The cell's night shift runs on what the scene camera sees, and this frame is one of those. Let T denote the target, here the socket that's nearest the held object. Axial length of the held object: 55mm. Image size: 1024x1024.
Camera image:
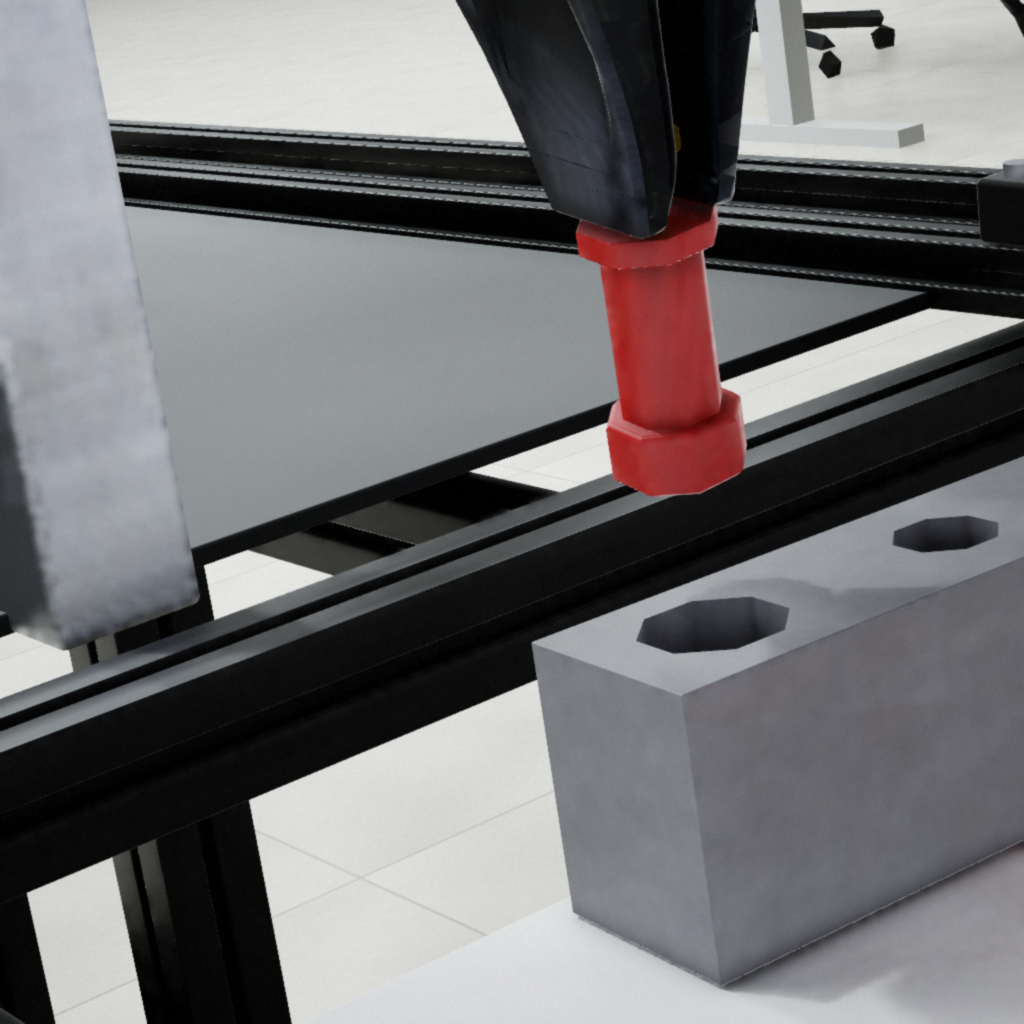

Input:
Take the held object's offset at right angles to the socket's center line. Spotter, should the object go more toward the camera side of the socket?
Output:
Yes

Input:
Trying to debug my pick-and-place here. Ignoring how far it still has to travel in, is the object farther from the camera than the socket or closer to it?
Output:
Farther

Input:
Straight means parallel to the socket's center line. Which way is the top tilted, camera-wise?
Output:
Toward the camera.

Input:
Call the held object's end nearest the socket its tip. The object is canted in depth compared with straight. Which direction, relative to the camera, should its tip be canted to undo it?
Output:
Toward the camera

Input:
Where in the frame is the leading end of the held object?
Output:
(681, 467)

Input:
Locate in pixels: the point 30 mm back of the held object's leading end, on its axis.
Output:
(654, 280)

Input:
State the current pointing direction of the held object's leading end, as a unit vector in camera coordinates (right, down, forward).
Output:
[0.15, 0.88, 0.46]

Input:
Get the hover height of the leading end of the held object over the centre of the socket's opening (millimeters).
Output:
20 mm

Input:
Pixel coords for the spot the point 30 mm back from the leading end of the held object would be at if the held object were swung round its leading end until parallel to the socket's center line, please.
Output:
(654, 268)

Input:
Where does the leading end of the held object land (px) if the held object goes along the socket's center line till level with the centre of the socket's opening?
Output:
(698, 598)
